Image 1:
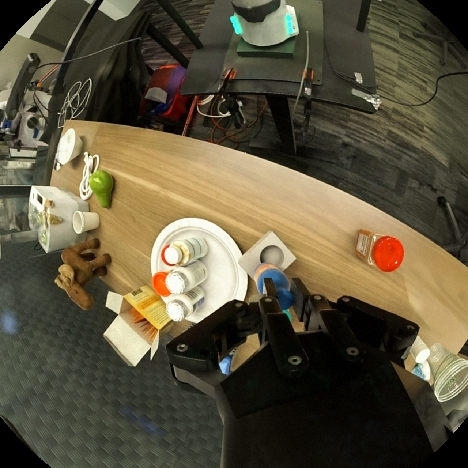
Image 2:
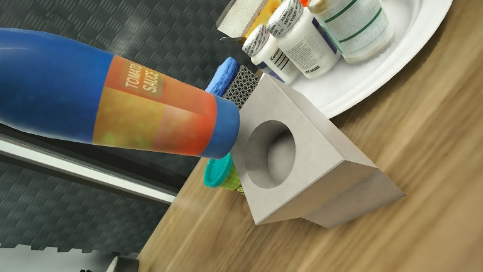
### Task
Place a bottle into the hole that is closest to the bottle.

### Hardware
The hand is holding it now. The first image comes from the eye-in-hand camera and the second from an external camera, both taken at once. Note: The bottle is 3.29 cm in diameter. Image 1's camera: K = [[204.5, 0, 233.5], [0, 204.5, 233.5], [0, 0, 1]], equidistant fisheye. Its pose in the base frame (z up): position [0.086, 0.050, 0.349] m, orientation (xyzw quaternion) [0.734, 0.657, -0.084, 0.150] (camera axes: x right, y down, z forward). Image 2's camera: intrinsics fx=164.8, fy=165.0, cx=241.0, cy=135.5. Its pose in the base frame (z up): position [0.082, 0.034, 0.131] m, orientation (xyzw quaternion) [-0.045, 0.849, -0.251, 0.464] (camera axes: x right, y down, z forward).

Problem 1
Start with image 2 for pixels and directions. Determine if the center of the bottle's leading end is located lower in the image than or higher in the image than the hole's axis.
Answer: Higher
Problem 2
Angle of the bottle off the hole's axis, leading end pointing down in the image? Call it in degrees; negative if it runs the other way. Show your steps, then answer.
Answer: Leading end at [222, 129]
50 mm back along its center line: [108, 100]
If it were straight, that would be at [108, 101]
The difference has a component of 0.6 px up in the image
At about 2.71 px/mm, that's 0.6 / 2.71 = 0.2 mm
Its tail end leans asin(0.2 / 50) = 0° that way
=> 0
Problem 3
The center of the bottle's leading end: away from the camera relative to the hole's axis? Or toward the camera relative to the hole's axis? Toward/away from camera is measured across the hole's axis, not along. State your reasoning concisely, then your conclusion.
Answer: Leading end at [222, 129], hole at [266, 153]
Gap along the axis ≈ 14.8 mm
Pushed straight in, it lands at [243, 135]
Its miss has a component of 25.3 px away from the camera
Scale that way ≈ 1.19 px/mm
Offset = 25.3 / 1.19 = 21.3 mm
=> Away
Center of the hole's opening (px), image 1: [272, 257]
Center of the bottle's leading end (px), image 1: [266, 274]
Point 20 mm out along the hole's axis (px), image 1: [274, 259]
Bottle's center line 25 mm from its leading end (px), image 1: [268, 278]
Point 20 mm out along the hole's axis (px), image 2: [233, 147]
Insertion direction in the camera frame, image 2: [0.78, 0.19, 0.59]
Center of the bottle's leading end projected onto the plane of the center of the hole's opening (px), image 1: [264, 272]
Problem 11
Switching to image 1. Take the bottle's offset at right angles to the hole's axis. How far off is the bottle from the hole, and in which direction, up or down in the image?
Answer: 20.1 mm down
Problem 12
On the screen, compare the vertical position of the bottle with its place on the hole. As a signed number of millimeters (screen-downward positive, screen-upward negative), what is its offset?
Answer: +20.1 mm
